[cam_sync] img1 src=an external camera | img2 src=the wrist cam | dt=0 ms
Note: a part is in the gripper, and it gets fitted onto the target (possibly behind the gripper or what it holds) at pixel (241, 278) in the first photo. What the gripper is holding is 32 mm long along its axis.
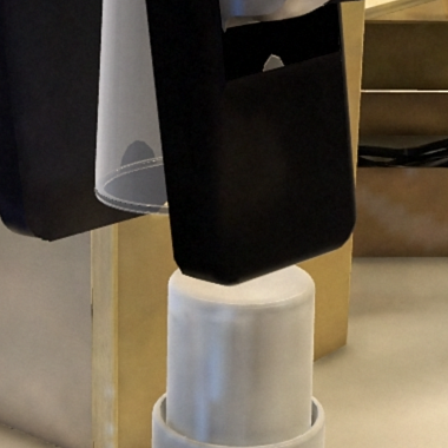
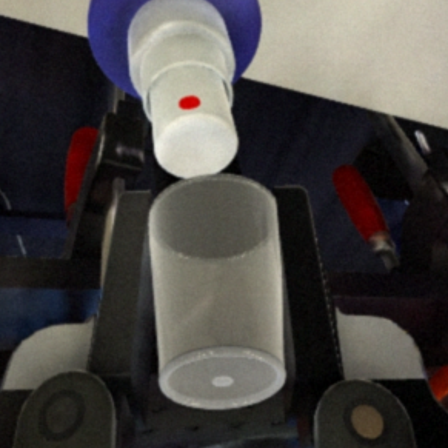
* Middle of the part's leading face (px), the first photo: (209, 185)
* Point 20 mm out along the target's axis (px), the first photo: (246, 117)
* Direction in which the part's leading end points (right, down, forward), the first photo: [0.04, 0.95, 0.31]
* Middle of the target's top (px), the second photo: (197, 149)
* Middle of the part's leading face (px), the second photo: (214, 220)
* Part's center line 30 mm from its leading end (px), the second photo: (222, 373)
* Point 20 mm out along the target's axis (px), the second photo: (209, 221)
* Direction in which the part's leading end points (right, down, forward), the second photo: [-0.05, -0.66, 0.75]
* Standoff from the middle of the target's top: 13.6 mm
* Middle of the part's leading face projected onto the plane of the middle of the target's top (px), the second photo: (205, 173)
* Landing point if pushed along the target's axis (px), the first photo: (207, 296)

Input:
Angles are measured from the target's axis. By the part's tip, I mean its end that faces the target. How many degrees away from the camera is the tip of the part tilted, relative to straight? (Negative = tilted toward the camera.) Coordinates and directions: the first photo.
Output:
-4°

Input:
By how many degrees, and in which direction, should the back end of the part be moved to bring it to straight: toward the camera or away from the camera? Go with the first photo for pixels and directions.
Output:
4°, toward the camera

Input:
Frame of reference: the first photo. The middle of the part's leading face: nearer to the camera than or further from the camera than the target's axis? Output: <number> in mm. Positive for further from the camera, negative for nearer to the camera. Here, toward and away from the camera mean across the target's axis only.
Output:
-6.1

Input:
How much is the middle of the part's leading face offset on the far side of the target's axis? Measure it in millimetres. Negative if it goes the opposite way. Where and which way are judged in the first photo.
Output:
-6.1

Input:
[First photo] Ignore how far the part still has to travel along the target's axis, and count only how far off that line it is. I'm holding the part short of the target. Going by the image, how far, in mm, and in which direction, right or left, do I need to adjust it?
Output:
4.0 mm, right

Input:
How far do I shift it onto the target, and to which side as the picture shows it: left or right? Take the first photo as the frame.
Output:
4.0 mm to the right

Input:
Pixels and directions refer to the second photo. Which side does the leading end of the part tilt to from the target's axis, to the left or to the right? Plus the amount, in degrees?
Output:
Right, 6°
